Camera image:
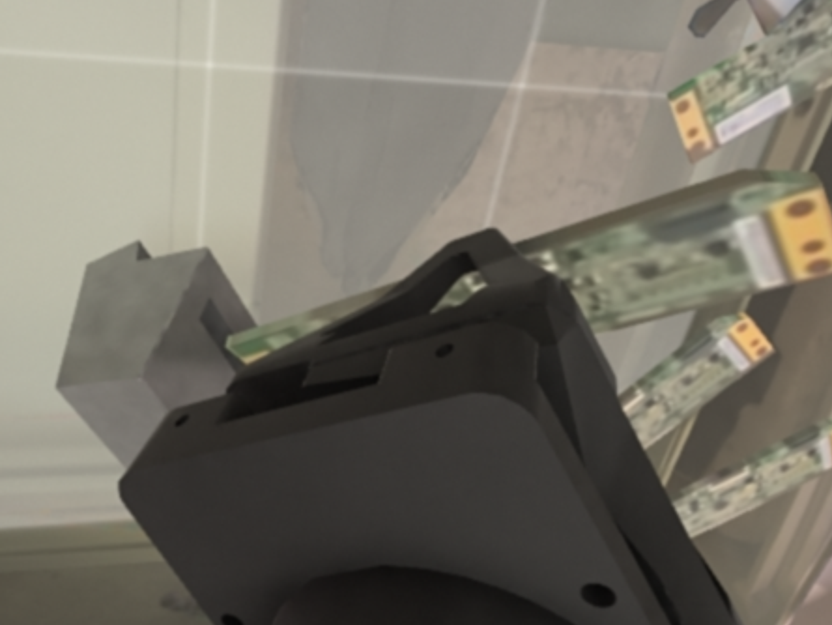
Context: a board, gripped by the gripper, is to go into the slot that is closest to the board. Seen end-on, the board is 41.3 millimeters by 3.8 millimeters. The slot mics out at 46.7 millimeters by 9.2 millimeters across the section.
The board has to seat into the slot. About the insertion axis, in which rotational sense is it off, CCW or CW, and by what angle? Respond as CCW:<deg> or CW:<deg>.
CCW:8
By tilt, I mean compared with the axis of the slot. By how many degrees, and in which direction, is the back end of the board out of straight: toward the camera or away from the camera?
7°, toward the camera
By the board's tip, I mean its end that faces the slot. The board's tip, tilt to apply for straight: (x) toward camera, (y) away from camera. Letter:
x
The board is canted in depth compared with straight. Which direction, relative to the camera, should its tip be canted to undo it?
Toward the camera
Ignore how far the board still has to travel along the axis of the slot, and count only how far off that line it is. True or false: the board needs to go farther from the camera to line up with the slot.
False
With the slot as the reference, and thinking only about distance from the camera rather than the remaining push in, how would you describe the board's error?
Further from the camera than the target
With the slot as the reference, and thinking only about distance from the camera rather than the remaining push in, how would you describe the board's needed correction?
Closer to the camera
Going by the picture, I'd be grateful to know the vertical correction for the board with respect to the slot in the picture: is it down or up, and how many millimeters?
Up, 6.1 mm
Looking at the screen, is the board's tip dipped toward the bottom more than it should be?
Yes
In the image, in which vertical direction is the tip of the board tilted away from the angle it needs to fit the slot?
Down
